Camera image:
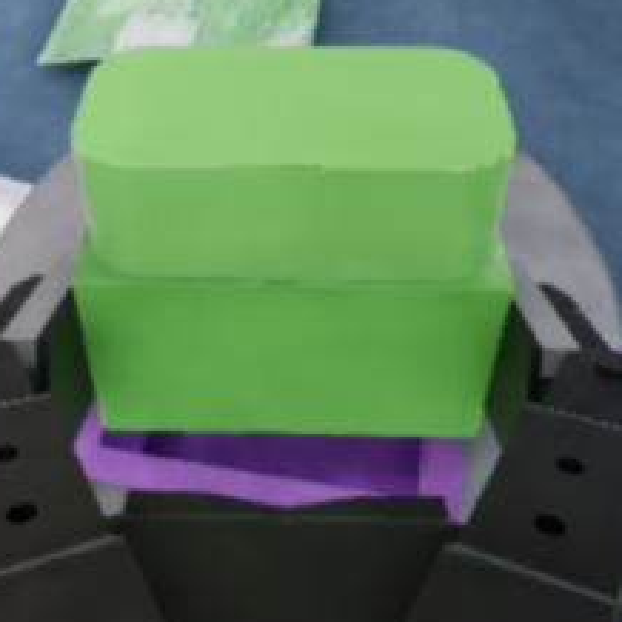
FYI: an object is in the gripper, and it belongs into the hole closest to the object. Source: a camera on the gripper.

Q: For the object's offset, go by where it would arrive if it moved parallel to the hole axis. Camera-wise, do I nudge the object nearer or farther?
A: farther
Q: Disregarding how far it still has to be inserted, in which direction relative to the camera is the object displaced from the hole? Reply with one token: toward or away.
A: toward
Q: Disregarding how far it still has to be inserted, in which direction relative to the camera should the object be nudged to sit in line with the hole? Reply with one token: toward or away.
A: away
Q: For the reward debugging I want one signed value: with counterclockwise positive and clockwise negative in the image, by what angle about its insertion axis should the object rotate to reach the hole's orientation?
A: -9°
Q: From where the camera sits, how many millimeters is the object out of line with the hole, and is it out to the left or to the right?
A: 2.2 mm, to the right
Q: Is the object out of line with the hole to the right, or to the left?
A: right
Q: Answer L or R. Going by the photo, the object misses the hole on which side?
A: R
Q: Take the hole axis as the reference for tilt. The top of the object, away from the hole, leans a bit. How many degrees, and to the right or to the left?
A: 5° to the right
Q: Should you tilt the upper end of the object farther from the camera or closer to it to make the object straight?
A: closer
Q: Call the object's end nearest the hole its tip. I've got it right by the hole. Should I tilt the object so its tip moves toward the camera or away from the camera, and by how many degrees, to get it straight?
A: Tip away from the camera, 15°
